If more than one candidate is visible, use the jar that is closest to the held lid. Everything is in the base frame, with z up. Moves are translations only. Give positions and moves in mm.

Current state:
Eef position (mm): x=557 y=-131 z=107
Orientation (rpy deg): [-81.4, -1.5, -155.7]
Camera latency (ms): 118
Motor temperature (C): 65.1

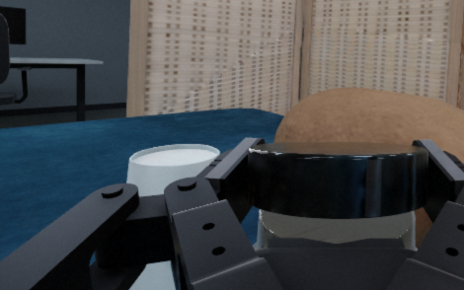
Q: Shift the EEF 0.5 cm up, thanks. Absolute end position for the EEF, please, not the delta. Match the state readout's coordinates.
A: x=557 y=-131 z=112
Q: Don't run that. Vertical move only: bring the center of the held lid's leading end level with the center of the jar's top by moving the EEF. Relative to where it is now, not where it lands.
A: x=0 y=0 z=-6
